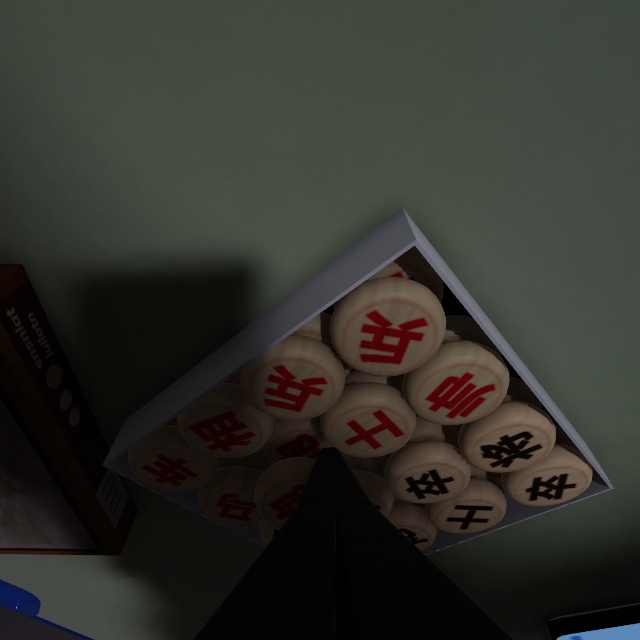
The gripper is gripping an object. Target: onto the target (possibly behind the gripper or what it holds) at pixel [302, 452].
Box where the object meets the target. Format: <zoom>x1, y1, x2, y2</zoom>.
<zoom>220, 400, 380, 560</zoom>
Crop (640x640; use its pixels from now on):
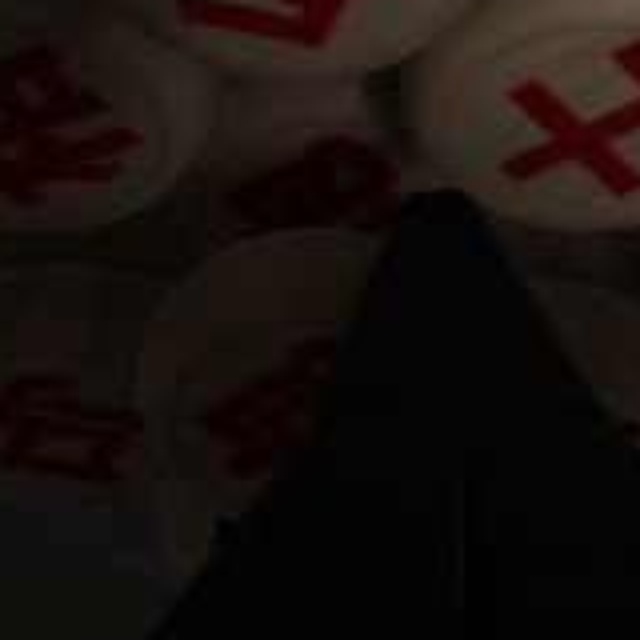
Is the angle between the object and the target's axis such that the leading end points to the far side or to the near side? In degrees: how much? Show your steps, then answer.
Leading end at (320, 340)
10 mm back along its center line: (315, 451)
If it were straight, that would be at (313, 467)
The difference has a component of 13.7 px to the near side
At about 7.34 px/mm, that's 13.7 / 7.34 = 1.9 mm
Its back end leans asin(1.9 / 10) = 11° that way, so its leading end points to the far side
=> far side, 11°
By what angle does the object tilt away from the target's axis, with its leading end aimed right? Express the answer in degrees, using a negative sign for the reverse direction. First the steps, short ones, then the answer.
Leading end at (320, 340)
10 mm back along its center line: (315, 451)
If it were straight, that would be at (313, 467)
The difference has a component of 0.8 px right
At about 13.93 px/mm, that's 0.8 / 13.93 = 0.1 mm
Its back end leans asin(0.1 / 10) = 1° that way, so its leading end points left
=> -1
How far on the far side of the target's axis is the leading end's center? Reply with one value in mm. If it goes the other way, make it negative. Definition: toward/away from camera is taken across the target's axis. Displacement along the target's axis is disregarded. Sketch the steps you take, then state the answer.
Leading end at (320, 340), target at (329, 209)
Gap along the axis ≈ 8.8 mm
Pushed straight on, it lands at (325, 241)
Its miss has a component of 31.8 px to the far side
Scale that way ≈ 7.58 px/mm
Offset = 31.8 / 7.58 = 4.2 mm
=> 4.2
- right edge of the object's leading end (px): (483, 346)
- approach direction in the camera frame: [0.01, -0.59, 0.81]
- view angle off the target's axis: 54°
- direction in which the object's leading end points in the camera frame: [-0.01, -0.43, 0.90]
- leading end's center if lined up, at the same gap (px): (324, 309)
